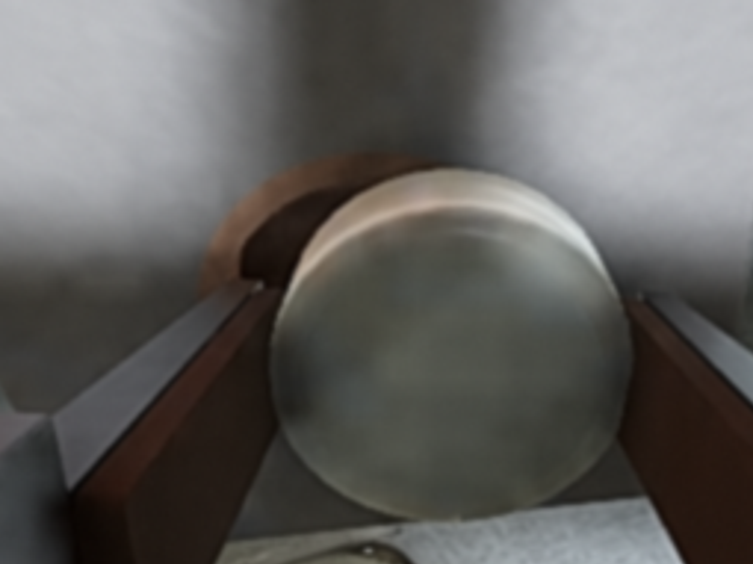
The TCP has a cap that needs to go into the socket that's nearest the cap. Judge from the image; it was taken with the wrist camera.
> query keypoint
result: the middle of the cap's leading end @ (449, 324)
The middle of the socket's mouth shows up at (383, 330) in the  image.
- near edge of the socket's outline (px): (381, 180)
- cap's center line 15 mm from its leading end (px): (452, 389)
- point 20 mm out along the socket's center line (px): (374, 428)
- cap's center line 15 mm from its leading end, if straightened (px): (452, 398)
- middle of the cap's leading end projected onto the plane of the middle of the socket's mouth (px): (448, 310)
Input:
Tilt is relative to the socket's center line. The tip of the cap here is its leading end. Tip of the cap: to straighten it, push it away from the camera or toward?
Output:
Toward
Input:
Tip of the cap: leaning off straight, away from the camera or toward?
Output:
Away
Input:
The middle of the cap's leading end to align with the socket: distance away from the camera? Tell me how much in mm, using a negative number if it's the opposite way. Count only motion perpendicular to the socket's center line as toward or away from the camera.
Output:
3
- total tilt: 5 degrees
